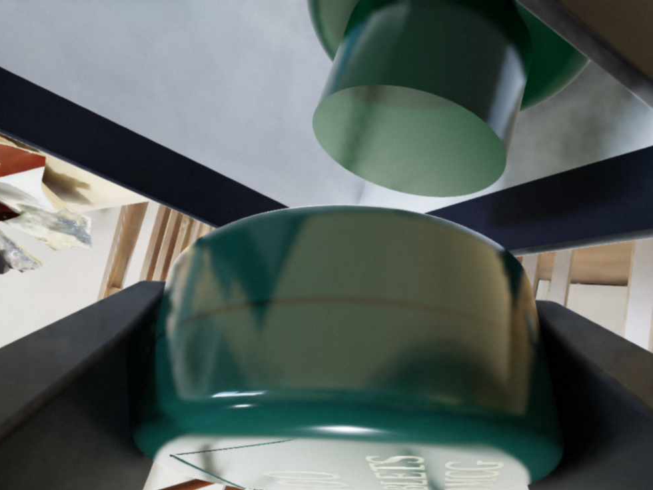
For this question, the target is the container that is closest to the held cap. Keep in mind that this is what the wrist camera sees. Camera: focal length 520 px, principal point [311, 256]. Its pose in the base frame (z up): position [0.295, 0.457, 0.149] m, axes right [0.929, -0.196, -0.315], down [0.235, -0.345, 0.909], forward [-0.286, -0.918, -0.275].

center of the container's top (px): [404, 149]
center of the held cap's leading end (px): [344, 305]
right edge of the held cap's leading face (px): [515, 319]
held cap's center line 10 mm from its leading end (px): [342, 392]
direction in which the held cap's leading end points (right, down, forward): [0.05, -0.85, 0.52]
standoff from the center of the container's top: 30 mm
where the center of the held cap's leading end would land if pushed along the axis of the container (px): [414, 86]
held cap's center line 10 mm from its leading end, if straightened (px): [317, 391]

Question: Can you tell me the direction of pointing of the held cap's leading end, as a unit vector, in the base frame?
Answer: [-0.30, -0.19, -0.93]

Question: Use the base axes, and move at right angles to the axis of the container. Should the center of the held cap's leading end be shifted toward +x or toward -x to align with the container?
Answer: -x

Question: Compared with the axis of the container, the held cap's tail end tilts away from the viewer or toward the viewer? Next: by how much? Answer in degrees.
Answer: 15 deg toward

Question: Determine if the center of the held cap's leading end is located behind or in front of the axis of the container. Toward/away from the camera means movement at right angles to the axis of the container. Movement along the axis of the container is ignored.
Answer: in front

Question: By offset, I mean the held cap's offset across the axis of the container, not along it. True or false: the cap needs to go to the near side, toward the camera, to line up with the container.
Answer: False

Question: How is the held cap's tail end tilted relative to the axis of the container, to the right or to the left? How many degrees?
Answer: 15 deg right

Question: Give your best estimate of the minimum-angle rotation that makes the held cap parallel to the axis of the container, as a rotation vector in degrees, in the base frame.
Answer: [11, -18, 0]
